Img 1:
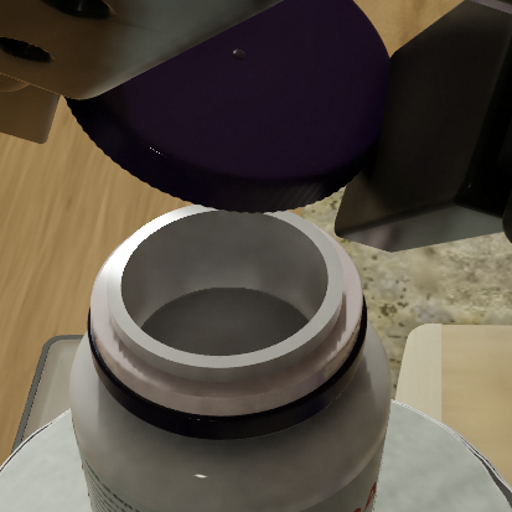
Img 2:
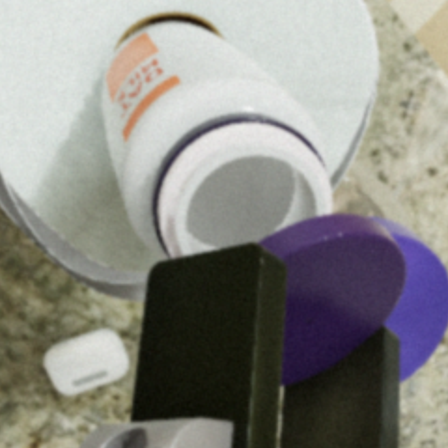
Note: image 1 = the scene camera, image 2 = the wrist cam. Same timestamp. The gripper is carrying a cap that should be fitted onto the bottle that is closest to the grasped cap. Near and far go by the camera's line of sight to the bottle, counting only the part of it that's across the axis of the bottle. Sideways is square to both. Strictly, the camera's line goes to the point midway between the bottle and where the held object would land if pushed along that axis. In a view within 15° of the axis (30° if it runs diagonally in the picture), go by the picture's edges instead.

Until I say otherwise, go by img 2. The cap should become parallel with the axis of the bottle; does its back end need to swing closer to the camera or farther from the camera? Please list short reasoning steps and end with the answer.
Leading end at (298, 297)
10 mm back along its center line: (324, 340)
If it were straight, that would be at (315, 327)
The difference has a component of 18.3 px farther from the camera
At about 4.89 px/mm, that's 18.3 / 4.89 = 3.7 mm
Its back end leans asin(3.7 / 10) = 22° that way, so its leading end points closer to the camera
Answer: Closer

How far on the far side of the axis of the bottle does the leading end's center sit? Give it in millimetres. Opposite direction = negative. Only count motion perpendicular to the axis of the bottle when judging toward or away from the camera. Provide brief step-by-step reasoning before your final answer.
Img 2: leading end at (298, 297), bottle at (253, 220)
Img 1: leading end at (218, 79), bottle at (221, 277)
Let g be the gap along the axis, d the offset away from img 2's camera, and s the offset to the right in img 2
s ≈ -0.1 mm
In img 2 it looks 15.3 mm out along the axis: 0.46 g + 0.89 d = 15.3
In img 1 it looks 22.4 mm out along the axis: 0.69 g - 0.3 d + 0.66 s = 22.4
Solving: g = 32.7 mm, d = 0.3 mm
Answer: 0.3
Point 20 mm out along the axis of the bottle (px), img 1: (219, 165)
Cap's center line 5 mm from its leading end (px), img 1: (233, 46)
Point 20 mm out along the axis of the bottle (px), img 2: (278, 264)
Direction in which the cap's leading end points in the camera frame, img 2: [-0.43, -0.71, 0.56]
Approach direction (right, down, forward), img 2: [-0.27, -0.48, 0.83]
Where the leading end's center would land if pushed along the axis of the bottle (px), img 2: (253, 221)
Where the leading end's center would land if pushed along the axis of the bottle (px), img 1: (223, 277)
